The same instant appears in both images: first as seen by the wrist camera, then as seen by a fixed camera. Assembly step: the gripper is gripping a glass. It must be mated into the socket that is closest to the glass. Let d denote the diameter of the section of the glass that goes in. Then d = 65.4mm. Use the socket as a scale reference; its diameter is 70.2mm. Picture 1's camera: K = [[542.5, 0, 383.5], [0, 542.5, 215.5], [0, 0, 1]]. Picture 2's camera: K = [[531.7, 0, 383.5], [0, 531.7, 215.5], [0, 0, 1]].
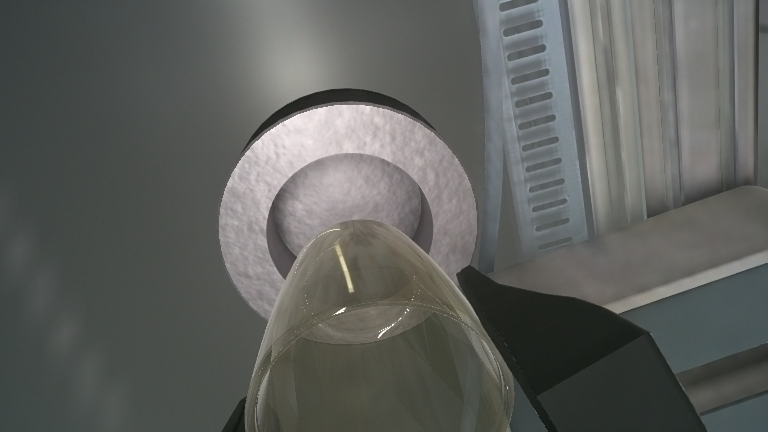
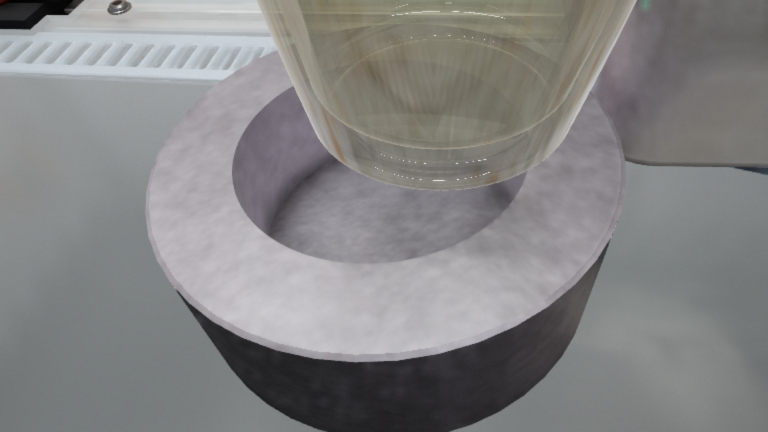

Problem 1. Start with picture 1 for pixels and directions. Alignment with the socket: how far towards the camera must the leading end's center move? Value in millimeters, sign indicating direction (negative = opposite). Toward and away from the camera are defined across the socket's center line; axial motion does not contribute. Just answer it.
14.7
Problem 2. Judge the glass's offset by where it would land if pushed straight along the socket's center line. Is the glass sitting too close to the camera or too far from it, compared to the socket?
Too far
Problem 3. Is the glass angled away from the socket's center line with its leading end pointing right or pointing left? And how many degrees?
left, 1 deg
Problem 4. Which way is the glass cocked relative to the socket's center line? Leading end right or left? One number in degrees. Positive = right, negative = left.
-1
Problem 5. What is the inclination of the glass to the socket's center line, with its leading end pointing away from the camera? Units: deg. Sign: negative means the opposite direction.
-1
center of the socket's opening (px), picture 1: (351,234)
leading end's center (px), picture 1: (359,280)
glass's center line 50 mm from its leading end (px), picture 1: (371,353)
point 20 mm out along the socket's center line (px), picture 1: (353,253)
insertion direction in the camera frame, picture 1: [-0.10, -0.35, 0.93]
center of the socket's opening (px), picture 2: (378,143)
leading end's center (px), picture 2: (439,102)
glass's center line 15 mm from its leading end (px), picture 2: (440,37)
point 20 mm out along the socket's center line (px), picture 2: (369,71)
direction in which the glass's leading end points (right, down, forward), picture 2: [0.06, 0.66, 0.75]
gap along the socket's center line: 13.8 mm
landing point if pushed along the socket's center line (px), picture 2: (439,150)
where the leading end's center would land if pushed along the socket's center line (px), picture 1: (357,265)
